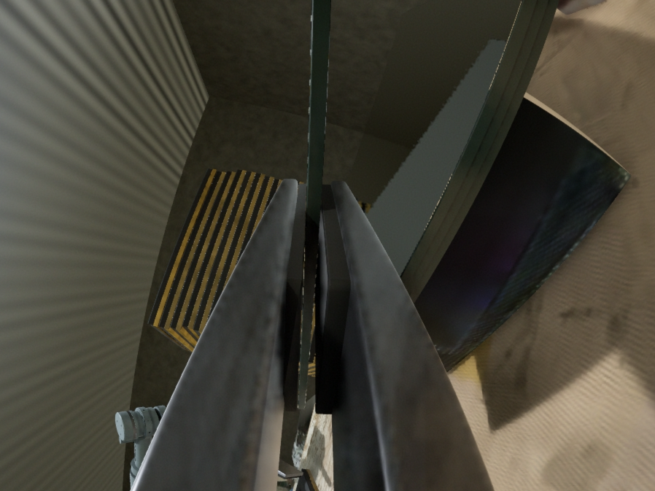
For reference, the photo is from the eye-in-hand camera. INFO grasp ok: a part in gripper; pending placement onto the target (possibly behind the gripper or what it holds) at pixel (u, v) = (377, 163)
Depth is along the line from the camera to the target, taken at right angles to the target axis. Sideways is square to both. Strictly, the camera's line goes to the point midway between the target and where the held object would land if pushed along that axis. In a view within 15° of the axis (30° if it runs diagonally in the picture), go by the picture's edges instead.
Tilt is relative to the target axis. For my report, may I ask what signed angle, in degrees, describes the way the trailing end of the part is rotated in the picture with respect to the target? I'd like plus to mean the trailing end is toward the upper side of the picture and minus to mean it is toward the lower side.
-13.1°
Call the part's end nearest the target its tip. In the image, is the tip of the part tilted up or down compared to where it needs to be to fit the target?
up
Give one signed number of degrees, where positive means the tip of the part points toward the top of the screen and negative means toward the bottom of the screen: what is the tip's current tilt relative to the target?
13.1
